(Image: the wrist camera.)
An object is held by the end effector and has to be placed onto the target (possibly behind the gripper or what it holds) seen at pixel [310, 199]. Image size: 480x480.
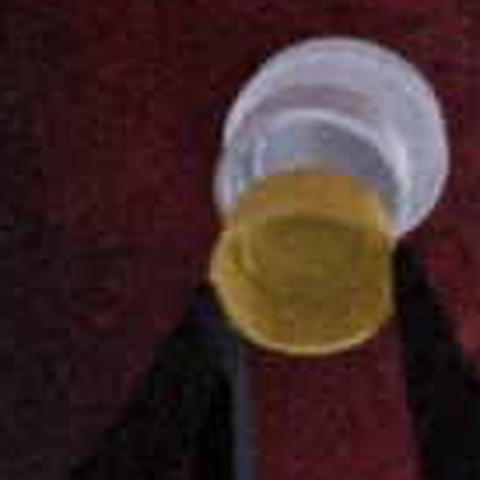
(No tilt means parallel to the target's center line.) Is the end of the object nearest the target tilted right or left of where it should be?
left

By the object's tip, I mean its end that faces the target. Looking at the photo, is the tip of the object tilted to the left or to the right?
To the left.

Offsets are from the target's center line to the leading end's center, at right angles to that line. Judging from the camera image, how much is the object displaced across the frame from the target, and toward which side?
1.3 mm toward the right

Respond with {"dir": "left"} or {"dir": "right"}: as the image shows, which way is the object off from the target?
{"dir": "right"}

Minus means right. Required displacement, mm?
1.3 mm

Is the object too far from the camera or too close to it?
Too far from the camera, by 4.8 mm.

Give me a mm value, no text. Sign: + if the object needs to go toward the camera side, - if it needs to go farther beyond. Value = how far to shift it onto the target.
4.8
